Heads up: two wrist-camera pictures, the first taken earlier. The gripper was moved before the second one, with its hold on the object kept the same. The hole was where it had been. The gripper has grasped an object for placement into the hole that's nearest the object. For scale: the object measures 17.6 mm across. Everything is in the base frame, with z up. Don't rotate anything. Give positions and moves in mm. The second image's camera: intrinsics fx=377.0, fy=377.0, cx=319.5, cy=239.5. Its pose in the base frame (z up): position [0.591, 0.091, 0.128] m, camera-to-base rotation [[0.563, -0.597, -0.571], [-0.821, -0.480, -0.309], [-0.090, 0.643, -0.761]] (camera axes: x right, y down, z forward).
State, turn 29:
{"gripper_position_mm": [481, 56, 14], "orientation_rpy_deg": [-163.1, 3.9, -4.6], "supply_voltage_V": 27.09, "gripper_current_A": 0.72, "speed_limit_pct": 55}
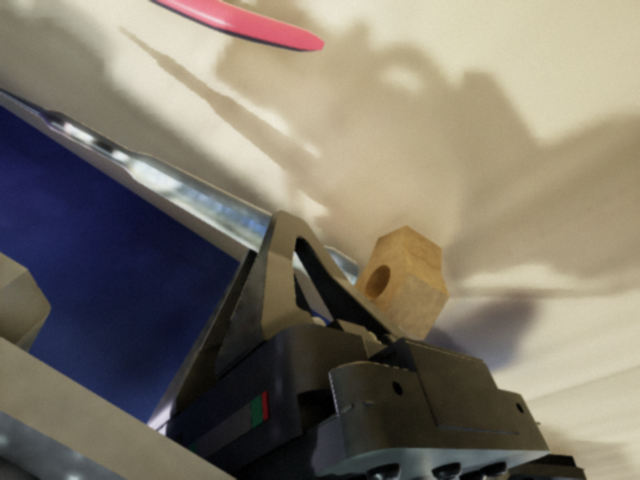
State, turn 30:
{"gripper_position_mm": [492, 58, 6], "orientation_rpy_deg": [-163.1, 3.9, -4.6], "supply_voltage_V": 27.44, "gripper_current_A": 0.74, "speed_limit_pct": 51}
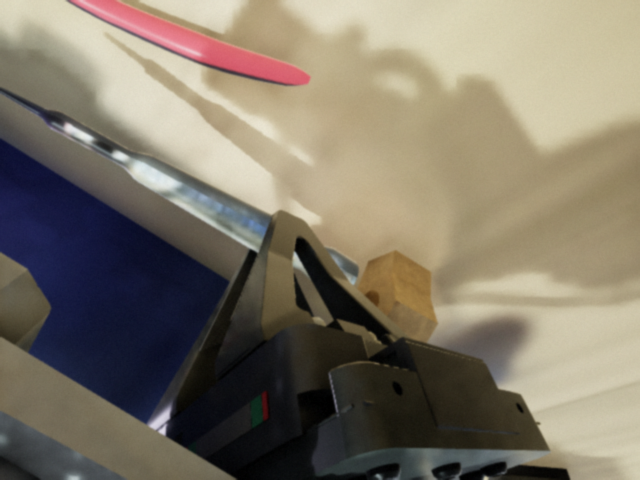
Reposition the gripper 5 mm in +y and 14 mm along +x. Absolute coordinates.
[506, 63, 6]
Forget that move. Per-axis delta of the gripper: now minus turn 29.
[11, 2, -8]
